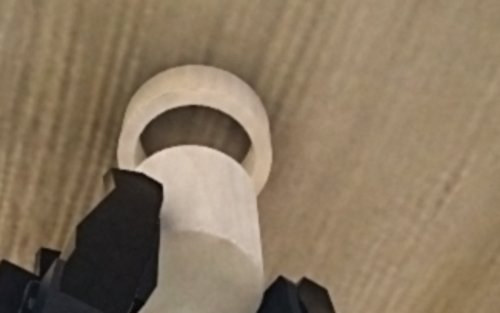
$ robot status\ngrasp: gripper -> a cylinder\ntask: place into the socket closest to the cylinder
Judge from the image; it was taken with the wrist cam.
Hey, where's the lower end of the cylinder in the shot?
(190,203)
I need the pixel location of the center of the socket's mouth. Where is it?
(194,161)
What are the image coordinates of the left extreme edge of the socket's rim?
(133,157)
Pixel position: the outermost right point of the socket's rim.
(254,164)
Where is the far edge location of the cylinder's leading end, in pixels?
(187,255)
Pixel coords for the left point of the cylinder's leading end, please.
(124,199)
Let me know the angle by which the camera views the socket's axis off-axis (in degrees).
30°
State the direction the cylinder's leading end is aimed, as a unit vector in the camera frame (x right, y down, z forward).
[0.01, -0.61, 0.79]
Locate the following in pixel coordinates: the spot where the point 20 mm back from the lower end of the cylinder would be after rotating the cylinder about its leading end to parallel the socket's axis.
(187,259)
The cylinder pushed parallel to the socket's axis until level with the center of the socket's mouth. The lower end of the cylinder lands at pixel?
(194,130)
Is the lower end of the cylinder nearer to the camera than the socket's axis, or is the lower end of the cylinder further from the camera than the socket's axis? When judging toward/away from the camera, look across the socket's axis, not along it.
Nearer
